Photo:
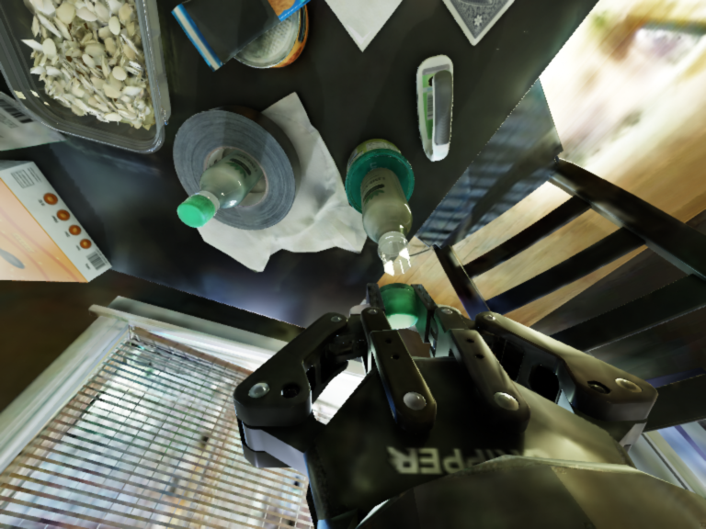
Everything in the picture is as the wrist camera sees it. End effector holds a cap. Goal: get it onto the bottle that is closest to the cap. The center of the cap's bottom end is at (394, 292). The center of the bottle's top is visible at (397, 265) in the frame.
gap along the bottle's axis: 25.2 mm
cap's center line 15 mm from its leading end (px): (397, 313)
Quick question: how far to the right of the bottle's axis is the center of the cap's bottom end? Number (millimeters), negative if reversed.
-5.2
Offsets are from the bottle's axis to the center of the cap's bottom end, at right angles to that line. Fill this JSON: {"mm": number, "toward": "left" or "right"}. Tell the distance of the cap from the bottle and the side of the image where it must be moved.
{"mm": 5.2, "toward": "right"}
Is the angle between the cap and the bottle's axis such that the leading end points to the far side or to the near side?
near side
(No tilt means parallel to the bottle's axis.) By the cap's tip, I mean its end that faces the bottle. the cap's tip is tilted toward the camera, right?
yes
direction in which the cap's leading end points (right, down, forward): [0.00, -0.80, 0.60]
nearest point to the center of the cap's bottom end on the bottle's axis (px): (402, 289)
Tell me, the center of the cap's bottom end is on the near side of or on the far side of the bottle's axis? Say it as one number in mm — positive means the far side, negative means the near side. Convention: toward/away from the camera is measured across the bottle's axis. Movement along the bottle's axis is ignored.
2.2
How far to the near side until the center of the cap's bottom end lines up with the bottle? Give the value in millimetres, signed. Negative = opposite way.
2.2
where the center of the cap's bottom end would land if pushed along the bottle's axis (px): (390, 268)
